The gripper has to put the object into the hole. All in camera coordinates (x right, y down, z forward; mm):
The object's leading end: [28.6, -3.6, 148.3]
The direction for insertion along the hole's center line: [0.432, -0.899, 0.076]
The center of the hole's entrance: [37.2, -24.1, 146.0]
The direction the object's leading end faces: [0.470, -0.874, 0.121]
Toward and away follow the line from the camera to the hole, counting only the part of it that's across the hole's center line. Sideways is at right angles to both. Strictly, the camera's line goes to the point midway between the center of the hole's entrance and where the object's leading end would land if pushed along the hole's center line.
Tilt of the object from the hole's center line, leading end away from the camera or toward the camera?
away
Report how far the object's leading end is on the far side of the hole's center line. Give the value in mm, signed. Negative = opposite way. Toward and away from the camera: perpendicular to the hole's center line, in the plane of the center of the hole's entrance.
4
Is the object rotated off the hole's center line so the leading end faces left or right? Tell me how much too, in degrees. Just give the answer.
right, 2°
